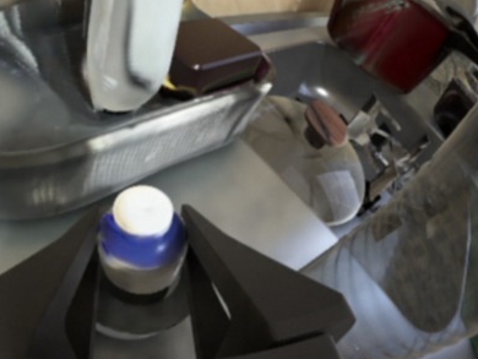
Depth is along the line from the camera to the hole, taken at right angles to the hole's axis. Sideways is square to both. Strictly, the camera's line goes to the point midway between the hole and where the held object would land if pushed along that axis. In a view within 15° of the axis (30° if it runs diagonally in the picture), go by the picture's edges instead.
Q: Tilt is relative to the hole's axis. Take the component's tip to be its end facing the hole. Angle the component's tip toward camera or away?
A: away
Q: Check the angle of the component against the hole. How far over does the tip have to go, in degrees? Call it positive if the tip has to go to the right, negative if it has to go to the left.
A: -9.0°
